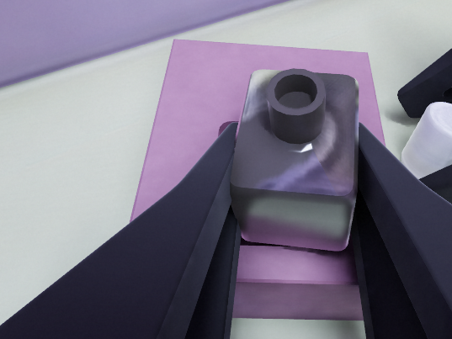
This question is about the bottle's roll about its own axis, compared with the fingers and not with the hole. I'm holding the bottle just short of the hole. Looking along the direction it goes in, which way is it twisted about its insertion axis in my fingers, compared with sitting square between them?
Clockwise
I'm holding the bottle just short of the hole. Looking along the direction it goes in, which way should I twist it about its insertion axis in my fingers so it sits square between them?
Counterclockwise
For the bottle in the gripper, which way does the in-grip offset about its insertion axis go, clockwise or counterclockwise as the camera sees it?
clockwise
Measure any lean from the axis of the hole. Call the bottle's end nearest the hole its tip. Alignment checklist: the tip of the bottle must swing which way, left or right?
left
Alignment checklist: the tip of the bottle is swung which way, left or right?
right
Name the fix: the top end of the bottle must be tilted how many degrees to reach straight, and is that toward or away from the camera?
4 degrees away from the camera
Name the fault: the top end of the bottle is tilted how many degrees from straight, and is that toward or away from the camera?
4 degrees toward the camera
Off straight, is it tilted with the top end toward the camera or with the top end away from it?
Top toward
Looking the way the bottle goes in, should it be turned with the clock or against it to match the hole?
Against it
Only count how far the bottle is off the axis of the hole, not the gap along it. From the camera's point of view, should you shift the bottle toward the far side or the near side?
The far side
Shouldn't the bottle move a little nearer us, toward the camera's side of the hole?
No
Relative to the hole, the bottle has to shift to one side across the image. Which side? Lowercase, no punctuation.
left
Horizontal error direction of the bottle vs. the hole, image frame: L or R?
R
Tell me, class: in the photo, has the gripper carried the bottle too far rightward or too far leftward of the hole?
It has carried it too far rightward.
